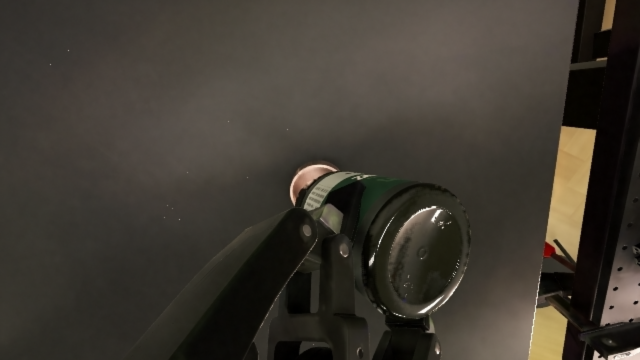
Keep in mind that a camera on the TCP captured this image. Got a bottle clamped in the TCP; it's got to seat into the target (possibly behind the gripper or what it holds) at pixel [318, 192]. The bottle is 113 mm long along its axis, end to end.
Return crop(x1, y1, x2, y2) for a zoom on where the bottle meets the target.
crop(90, 30, 420, 360)
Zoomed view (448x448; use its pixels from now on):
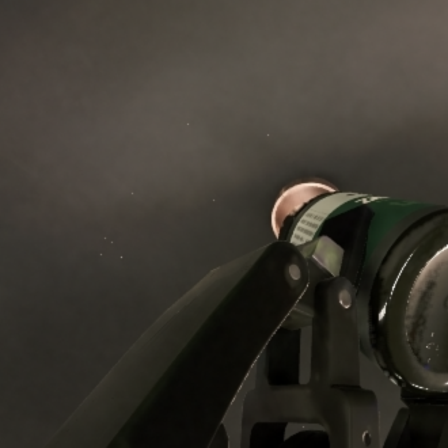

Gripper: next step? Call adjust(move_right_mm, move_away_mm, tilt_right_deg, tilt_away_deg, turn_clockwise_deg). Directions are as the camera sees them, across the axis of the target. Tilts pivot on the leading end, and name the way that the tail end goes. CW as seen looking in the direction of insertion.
adjust(-1.0, -4.8, -23, 10, 0)

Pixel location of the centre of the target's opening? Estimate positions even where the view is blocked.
[310, 220]

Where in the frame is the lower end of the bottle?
[313, 238]

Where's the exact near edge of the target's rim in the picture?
[307, 185]

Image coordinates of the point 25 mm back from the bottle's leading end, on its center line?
[332, 246]

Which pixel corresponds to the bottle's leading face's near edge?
[307, 201]

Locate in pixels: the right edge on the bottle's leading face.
[346, 231]

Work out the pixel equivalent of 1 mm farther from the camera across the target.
1.4

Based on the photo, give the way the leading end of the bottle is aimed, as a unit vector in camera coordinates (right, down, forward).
[-0.42, -0.10, 0.90]

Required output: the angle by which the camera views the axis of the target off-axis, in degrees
21

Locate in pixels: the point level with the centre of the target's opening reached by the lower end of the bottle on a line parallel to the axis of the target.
[312, 226]
